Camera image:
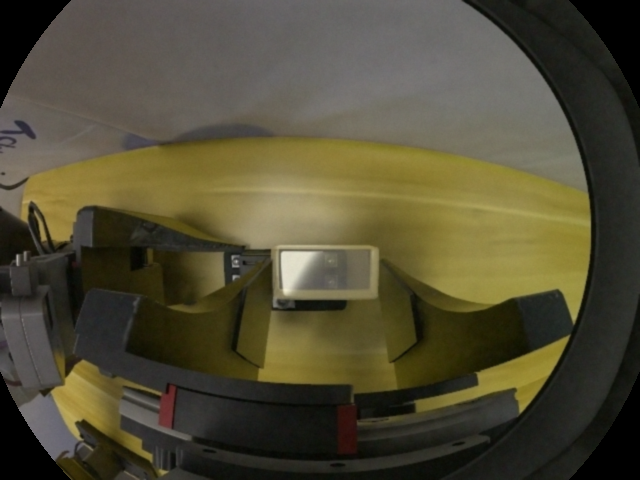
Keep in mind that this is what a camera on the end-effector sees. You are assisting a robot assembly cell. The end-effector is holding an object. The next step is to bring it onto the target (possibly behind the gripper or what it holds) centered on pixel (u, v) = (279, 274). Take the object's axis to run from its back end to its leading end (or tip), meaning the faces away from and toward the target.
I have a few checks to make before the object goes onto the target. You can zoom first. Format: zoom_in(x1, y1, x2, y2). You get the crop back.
zoom_in(170, 110, 450, 390)
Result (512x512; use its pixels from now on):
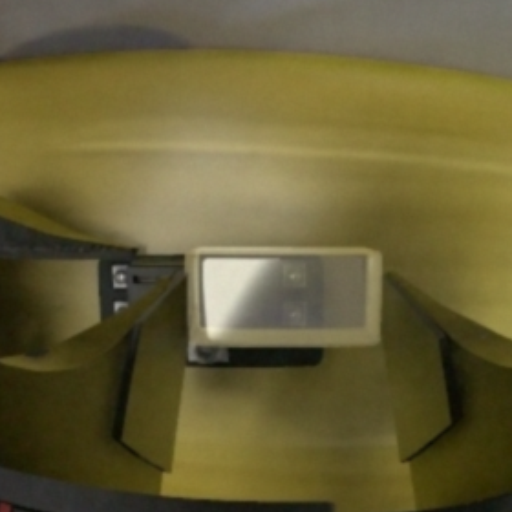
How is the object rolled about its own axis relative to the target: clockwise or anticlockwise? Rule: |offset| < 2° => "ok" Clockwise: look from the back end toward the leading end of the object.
ok
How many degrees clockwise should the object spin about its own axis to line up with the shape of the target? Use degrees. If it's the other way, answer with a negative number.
-1
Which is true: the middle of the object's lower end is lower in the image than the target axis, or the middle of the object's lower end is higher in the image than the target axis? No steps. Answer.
Higher
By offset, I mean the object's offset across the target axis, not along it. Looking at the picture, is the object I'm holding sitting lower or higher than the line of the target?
higher
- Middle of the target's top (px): (199, 300)
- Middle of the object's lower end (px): (282, 290)
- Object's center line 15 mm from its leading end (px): (283, 295)
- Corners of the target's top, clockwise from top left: (124, 264), (278, 263), (278, 336), (127, 334)
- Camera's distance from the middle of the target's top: 17.3 cm
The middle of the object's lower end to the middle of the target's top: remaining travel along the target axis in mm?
Hard to tell when looking along the axis: probably 0 to 16 mm. A side view would settle it.
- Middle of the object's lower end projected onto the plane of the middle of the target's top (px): (282, 289)
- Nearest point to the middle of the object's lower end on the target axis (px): (198, 302)
